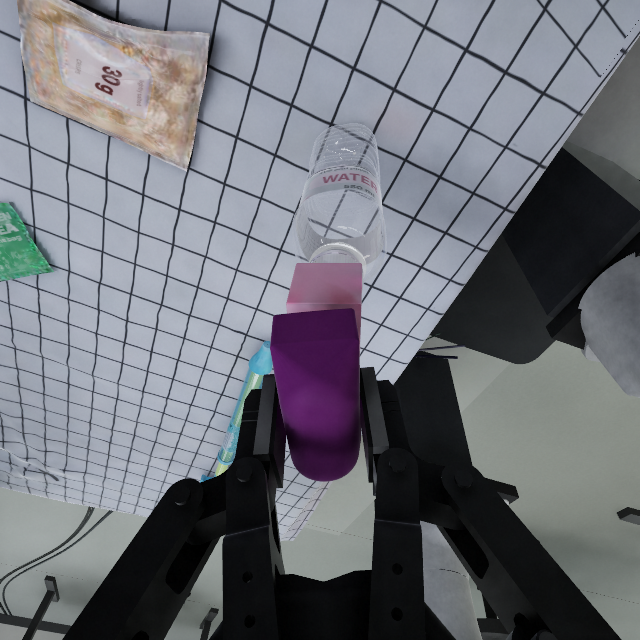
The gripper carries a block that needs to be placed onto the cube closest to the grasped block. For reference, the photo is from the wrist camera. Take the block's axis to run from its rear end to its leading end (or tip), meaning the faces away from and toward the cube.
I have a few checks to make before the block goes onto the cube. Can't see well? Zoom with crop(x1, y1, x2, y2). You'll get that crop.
crop(190, 260, 440, 510)
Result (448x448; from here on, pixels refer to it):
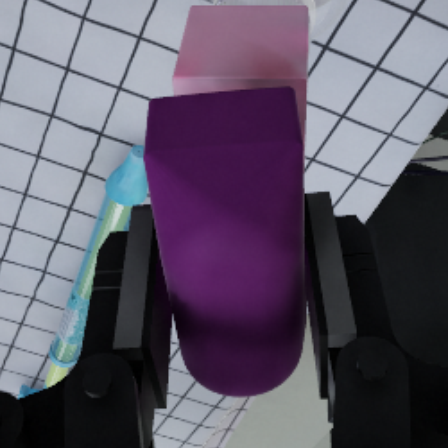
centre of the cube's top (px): (240, 133)
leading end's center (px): (232, 191)
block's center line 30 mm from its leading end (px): (235, 299)
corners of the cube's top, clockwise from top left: (168, 77), (308, 78), (305, 183), (182, 180)
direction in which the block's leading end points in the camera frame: [-0.02, -0.65, 0.76]

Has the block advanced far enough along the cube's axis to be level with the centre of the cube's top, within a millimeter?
no
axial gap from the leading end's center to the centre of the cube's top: 21 mm
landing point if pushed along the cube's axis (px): (238, 133)

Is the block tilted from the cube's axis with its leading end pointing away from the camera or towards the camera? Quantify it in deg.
0°

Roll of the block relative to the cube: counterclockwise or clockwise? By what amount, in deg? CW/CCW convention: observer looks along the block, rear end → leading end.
counterclockwise, 2°

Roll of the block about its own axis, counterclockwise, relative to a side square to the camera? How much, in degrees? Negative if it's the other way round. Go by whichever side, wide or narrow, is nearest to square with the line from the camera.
3

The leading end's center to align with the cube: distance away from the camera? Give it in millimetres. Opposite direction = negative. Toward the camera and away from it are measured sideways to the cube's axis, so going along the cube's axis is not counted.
0
